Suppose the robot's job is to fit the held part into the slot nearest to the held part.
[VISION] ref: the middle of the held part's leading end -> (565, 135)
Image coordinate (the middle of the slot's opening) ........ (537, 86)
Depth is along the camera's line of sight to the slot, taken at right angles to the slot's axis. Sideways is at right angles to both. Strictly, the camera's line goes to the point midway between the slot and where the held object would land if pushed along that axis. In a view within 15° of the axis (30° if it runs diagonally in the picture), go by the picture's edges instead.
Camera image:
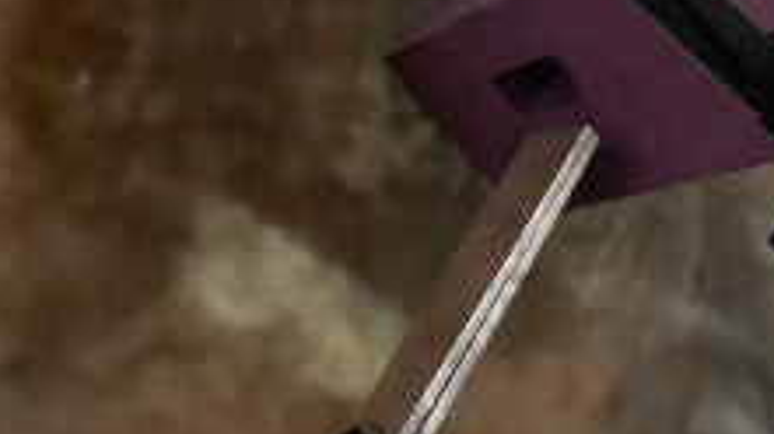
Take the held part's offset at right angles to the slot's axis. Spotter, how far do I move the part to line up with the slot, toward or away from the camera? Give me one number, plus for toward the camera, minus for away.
-4.6 mm

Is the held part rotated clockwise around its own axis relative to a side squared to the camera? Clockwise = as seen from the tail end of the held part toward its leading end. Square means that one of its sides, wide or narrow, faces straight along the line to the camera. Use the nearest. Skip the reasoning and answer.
Yes

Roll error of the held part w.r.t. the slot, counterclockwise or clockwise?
Clockwise

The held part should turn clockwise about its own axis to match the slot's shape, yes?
No

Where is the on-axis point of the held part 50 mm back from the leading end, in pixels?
(415, 388)

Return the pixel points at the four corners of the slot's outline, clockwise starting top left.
(489, 78), (552, 53), (587, 95), (522, 117)

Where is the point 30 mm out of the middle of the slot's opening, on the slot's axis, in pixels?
(434, 206)

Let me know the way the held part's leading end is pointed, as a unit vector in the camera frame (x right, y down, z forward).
[0.45, -0.69, 0.57]

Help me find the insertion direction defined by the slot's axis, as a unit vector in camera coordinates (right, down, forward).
[0.54, -0.61, 0.58]

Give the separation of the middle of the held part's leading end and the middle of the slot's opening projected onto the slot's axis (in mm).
6.8 mm

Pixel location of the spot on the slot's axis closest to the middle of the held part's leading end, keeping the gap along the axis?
(515, 112)

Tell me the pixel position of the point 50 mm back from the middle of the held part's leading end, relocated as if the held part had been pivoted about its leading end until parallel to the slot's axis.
(381, 360)

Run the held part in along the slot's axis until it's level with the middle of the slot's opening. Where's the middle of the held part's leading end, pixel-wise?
(586, 108)
